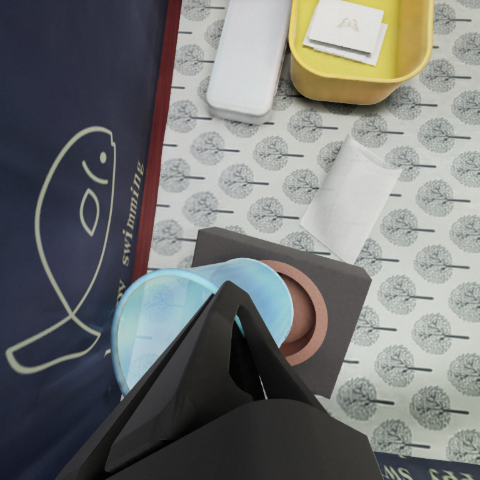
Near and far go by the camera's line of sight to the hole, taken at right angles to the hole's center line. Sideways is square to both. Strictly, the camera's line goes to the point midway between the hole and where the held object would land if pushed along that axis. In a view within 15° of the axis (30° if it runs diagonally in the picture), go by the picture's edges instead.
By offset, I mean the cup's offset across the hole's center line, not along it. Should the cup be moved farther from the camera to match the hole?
Yes
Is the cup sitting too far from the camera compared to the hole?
No
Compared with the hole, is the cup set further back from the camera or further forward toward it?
Further forward
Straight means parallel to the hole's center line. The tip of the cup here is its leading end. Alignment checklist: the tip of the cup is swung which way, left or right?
right
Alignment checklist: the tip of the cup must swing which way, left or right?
left
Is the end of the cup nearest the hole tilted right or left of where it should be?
right
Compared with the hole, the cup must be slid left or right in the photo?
Right
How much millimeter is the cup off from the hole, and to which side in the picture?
22.1 mm to the left
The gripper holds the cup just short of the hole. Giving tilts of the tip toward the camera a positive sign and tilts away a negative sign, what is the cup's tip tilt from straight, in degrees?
-2.8°
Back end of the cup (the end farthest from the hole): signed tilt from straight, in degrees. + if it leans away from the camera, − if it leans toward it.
-2.8°
